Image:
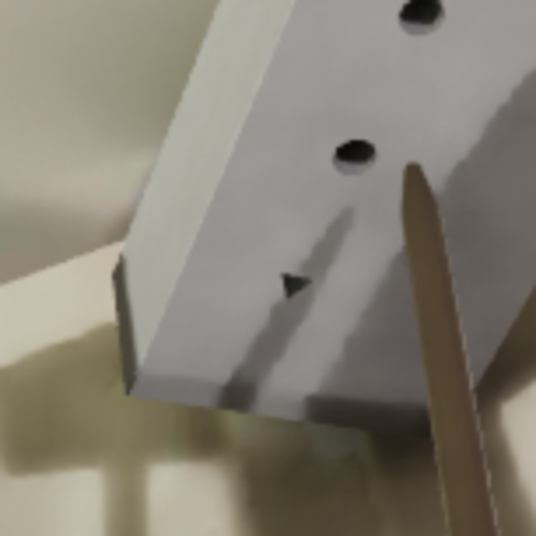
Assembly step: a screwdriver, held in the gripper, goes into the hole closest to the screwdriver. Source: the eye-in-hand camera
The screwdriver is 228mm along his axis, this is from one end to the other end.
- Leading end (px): (412, 168)
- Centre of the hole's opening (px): (354, 157)
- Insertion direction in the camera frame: [-0.28, -0.60, 0.75]
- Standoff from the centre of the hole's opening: 10.8 mm
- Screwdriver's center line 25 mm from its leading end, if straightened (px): (460, 283)
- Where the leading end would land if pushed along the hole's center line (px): (394, 126)

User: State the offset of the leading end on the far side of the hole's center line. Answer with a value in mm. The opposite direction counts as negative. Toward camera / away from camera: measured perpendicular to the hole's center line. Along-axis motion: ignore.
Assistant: -2.7

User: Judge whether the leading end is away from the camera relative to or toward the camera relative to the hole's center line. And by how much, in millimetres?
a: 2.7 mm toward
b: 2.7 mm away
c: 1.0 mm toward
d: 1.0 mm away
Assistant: a

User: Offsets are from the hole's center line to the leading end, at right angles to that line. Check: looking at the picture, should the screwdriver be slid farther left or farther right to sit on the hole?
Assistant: Farther left

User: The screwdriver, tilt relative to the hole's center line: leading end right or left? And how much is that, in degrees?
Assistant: Right, 8.4°

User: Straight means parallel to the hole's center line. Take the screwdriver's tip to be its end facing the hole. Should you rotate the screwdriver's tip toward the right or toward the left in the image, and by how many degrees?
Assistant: Toward the left, 8.4°

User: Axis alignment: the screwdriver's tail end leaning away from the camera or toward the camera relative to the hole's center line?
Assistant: Away

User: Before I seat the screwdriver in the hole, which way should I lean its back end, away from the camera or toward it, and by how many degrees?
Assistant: Toward the camera, by 4.3 degrees.
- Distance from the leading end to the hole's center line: 7.5 mm
